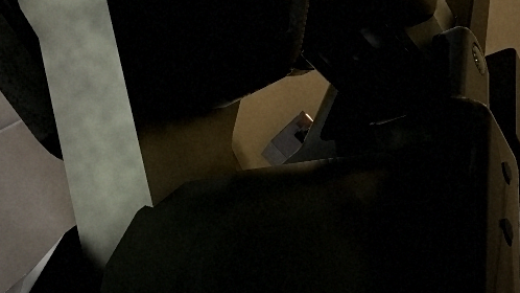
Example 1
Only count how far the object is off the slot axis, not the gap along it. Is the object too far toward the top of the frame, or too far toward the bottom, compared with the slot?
Too far toward the top
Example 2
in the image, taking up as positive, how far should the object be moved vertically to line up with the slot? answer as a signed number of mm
-5.5 mm
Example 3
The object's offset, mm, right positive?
-2.3 mm
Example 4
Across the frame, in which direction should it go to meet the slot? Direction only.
right
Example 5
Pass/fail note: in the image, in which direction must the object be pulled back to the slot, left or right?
Right
